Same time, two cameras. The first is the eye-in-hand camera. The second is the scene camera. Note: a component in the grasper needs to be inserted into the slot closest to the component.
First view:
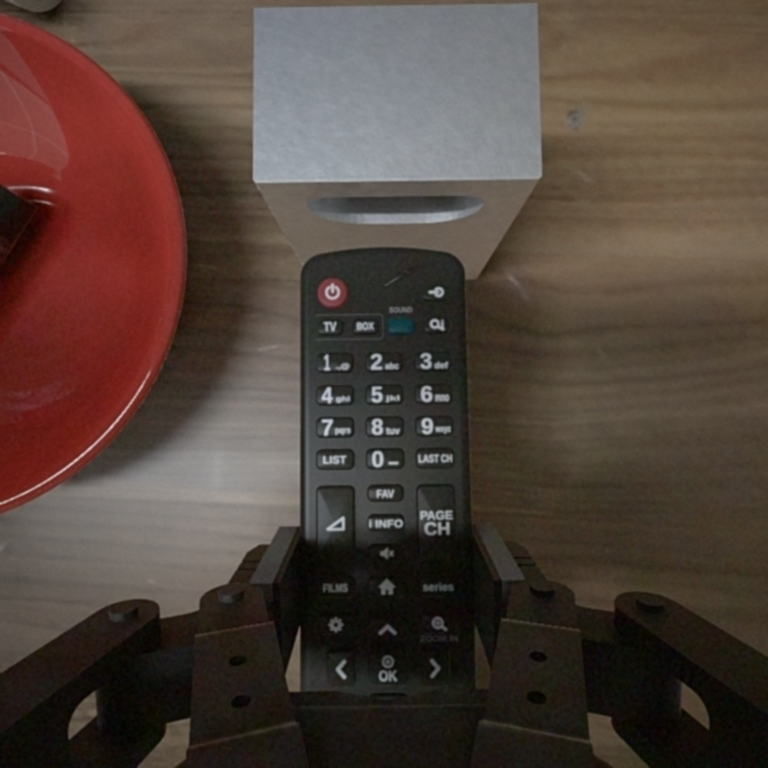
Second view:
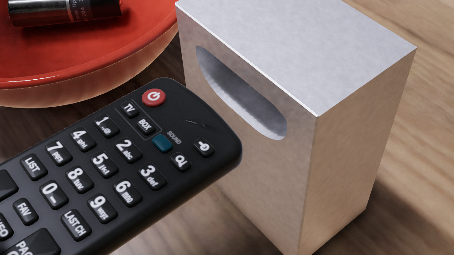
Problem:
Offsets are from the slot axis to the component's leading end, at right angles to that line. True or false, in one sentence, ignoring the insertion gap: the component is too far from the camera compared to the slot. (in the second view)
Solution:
True, it is too far from the camera.

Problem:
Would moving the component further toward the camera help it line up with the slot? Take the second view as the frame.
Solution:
Yes

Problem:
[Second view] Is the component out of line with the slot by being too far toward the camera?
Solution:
No
